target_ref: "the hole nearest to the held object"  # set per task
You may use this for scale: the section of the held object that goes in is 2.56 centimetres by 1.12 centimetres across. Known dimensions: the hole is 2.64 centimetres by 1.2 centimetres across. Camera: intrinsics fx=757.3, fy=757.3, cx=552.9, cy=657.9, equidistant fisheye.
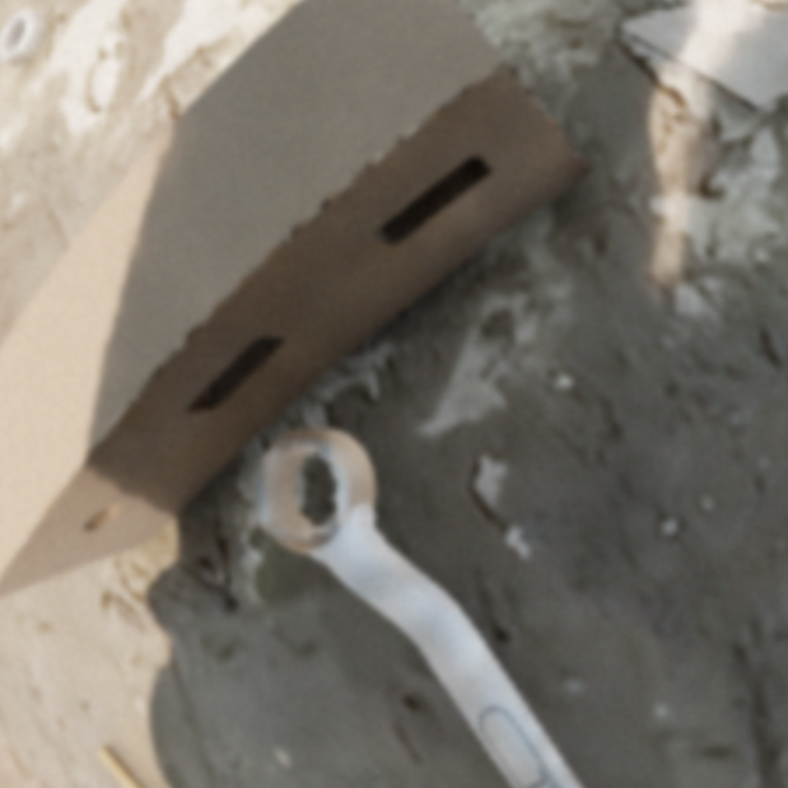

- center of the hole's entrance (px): [235, 375]
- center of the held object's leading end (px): [285, 442]
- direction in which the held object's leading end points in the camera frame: [-0.55, -0.83, -0.04]
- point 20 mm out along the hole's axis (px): [278, 445]
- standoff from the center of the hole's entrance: 20.9 mm
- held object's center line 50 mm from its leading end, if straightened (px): [409, 634]
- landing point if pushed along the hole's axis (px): [240, 368]
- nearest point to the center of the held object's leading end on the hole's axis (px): [280, 448]

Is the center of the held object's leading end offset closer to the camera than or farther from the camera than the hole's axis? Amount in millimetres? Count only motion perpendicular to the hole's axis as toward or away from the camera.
Can't tell exactly from this view: probably between 6.0 mm closer and 4.0 mm farther. I'd look again from closer, or from another side.

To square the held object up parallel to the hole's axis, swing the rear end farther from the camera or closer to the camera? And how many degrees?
farther, 7°

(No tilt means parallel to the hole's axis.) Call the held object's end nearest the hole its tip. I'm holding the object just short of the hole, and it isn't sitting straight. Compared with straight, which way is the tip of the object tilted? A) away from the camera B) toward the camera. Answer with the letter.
A
